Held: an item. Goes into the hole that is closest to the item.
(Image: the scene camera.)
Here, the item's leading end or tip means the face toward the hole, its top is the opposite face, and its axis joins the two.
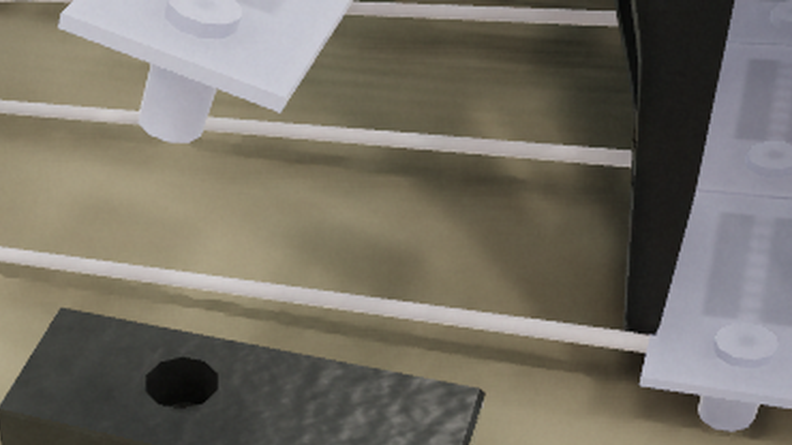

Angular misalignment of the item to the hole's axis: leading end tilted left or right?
left
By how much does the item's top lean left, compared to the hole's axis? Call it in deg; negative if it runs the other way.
-17
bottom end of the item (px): (170, 123)
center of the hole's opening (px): (181, 382)
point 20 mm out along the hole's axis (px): (174, 237)
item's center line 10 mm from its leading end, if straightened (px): (165, 23)
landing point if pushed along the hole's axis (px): (181, 384)
